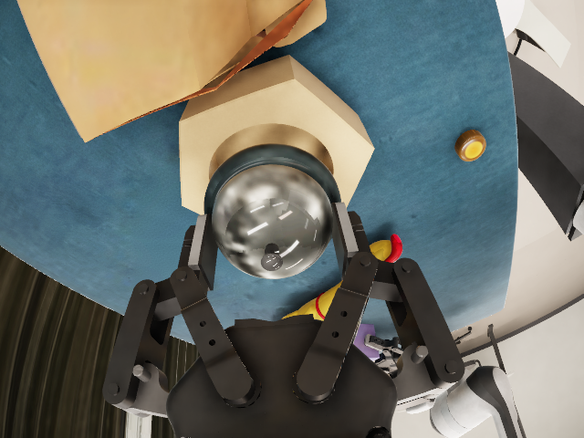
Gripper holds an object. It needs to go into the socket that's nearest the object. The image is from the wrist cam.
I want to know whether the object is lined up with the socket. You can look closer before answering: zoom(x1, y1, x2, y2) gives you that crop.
zoom(190, 60, 470, 340)
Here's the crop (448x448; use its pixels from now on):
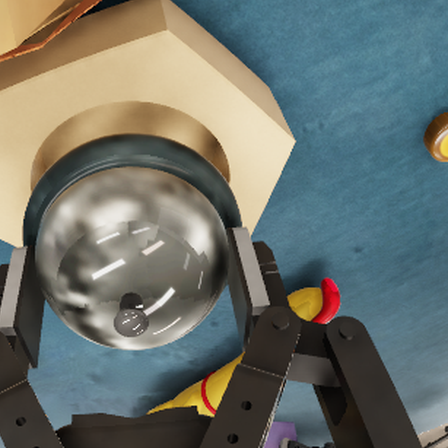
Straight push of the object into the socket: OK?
No. Swing the object's back end 19 degrees away from the camera, pivoting on its leading end. Then slide it straight in.
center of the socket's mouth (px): (130, 188)
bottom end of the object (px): (132, 239)
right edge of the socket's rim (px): (229, 185)
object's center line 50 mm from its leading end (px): (131, 320)
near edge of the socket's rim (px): (127, 101)
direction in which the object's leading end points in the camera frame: [-0.05, -0.48, 0.88]
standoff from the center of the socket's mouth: 2.93 cm
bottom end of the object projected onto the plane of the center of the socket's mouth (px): (130, 188)
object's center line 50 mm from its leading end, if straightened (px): (137, 357)
